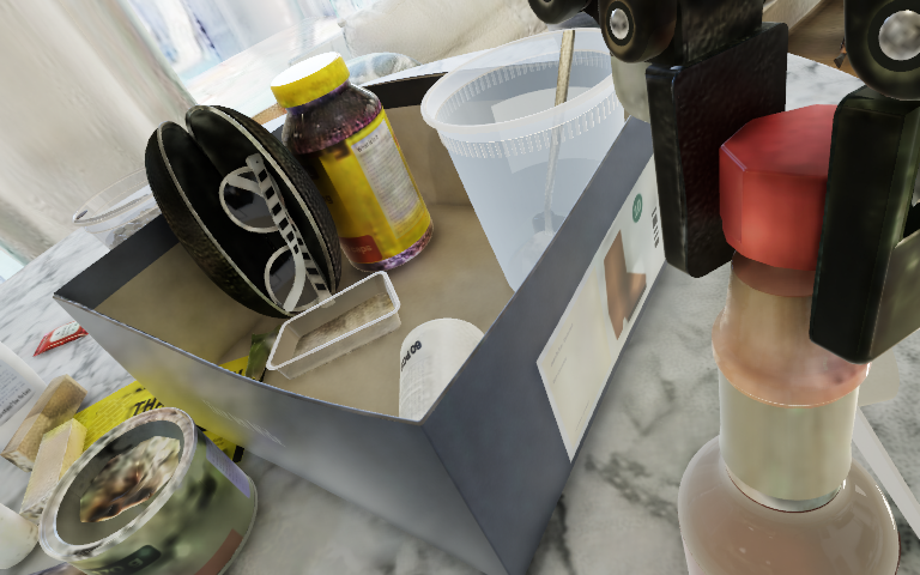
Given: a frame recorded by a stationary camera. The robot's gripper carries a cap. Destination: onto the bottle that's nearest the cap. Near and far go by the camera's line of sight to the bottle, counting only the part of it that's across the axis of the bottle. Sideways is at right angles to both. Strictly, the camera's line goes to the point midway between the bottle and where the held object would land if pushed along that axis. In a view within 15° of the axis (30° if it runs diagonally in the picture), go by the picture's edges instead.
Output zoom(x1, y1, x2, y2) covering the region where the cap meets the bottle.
zoom(640, 120, 920, 400)
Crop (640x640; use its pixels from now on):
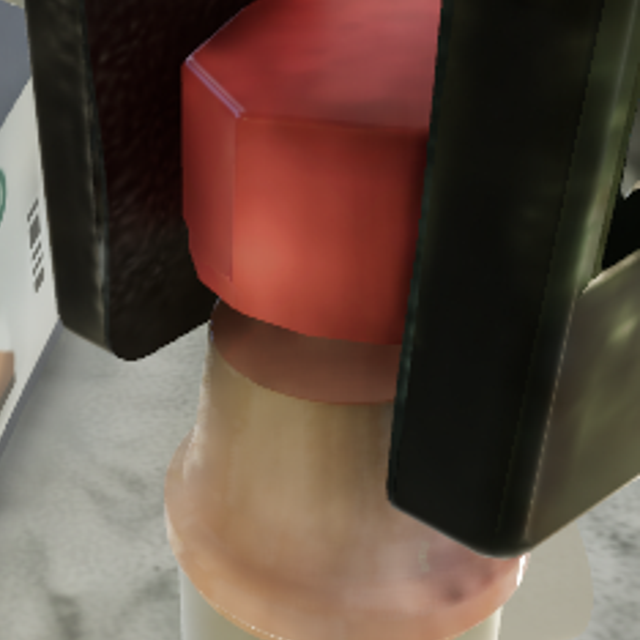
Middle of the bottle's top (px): (347, 319)
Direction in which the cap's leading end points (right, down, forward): [0.27, 0.79, 0.55]
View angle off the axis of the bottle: 50°
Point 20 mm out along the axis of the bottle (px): (359, 79)

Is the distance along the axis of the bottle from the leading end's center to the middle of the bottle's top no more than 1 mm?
No
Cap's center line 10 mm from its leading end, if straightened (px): (397, 113)
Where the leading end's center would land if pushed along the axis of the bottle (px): (381, 325)

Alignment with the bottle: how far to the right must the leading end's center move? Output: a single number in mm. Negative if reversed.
-2

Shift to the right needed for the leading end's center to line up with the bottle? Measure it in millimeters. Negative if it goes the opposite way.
-2

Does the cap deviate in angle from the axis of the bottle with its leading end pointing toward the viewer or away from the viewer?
Toward

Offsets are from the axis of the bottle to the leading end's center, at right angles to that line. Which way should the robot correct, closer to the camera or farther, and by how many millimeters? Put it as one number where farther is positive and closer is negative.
+1 mm

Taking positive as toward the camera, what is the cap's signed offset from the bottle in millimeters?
+1 mm
